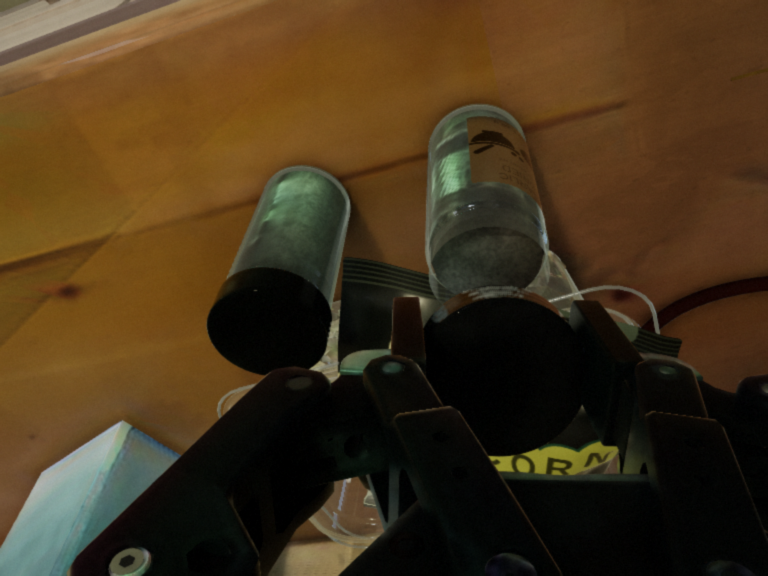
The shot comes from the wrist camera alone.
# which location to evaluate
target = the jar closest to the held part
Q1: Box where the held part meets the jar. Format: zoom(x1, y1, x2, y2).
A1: zoom(290, 80, 700, 490)
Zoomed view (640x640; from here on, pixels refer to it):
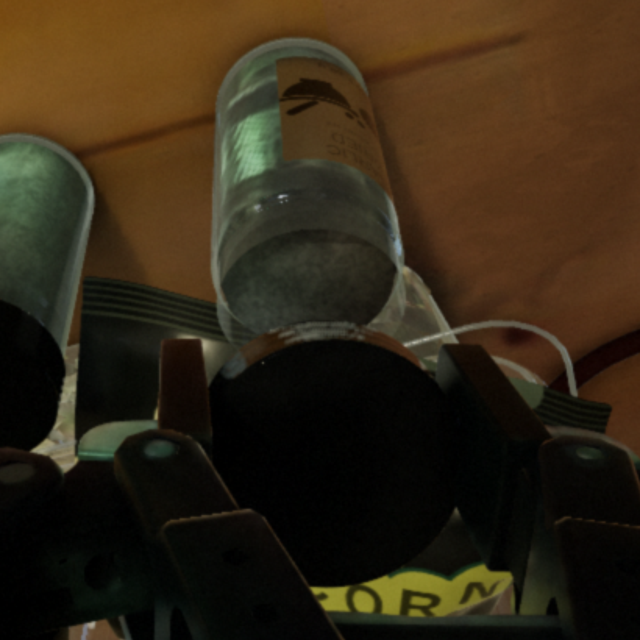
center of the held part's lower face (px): (320, 439)
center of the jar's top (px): (307, 282)
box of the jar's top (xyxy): [223, 210, 394, 345]
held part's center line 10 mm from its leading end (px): (327, 462)
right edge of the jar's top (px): (395, 273)
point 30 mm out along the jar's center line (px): (317, 377)
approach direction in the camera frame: [0.07, -0.64, 0.76]
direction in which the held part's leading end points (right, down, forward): [0.05, -0.27, 0.96]
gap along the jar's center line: 48 mm
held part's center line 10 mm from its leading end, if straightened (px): (324, 483)
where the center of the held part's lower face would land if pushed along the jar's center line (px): (304, 276)
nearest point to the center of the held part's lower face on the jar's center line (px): (323, 445)
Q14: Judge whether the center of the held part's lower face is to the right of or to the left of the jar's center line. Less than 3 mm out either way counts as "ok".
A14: ok
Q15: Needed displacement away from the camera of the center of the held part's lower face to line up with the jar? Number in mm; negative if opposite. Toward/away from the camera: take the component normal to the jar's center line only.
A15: 1
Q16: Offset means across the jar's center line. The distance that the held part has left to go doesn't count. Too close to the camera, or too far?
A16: Too close.
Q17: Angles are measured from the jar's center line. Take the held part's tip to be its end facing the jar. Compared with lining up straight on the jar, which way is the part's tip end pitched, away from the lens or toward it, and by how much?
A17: Away from the lens, 24.2°
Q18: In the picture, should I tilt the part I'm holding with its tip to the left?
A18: No
